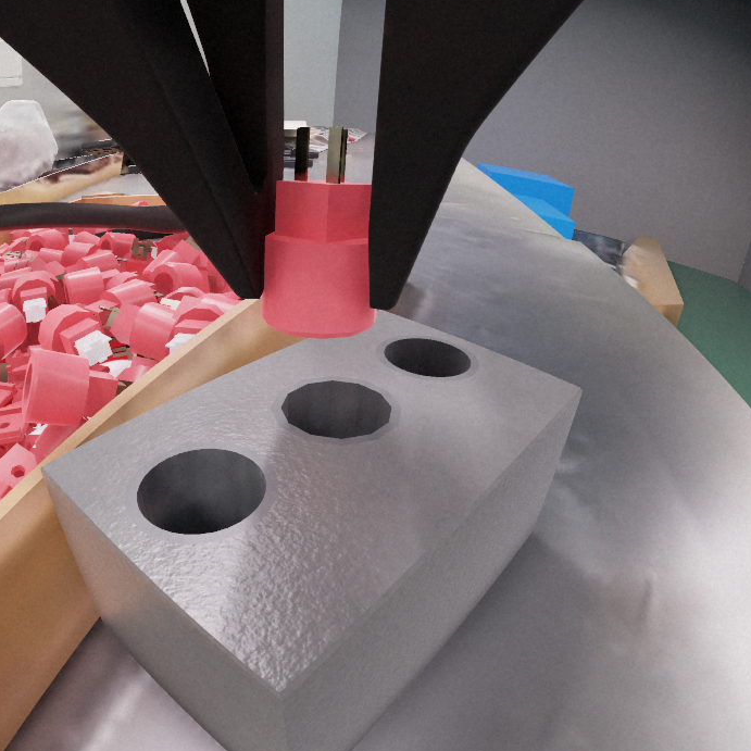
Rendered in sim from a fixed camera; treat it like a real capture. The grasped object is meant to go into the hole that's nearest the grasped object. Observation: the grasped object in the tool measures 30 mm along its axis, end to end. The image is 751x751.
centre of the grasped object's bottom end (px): [318, 321]
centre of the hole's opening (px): [336, 407]
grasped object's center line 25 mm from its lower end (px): [327, 158]
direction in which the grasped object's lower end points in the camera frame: [-0.07, 0.82, 0.57]
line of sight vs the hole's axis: 59°
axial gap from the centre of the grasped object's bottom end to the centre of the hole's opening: 14.1 mm
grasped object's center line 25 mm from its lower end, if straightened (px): [326, 158]

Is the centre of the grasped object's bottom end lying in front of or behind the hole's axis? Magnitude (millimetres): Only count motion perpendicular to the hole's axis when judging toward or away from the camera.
behind, 2.0 mm

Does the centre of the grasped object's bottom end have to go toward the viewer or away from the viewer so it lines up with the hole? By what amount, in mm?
toward, 2.0 mm

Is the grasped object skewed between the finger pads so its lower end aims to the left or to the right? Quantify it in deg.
0°

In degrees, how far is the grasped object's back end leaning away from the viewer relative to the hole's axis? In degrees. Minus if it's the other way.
+5

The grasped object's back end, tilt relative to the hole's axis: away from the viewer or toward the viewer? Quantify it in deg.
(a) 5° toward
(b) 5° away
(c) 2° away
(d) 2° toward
b

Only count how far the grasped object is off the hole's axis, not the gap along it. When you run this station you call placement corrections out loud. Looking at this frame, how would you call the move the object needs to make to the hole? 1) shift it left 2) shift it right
2

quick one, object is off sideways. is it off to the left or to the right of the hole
to the left
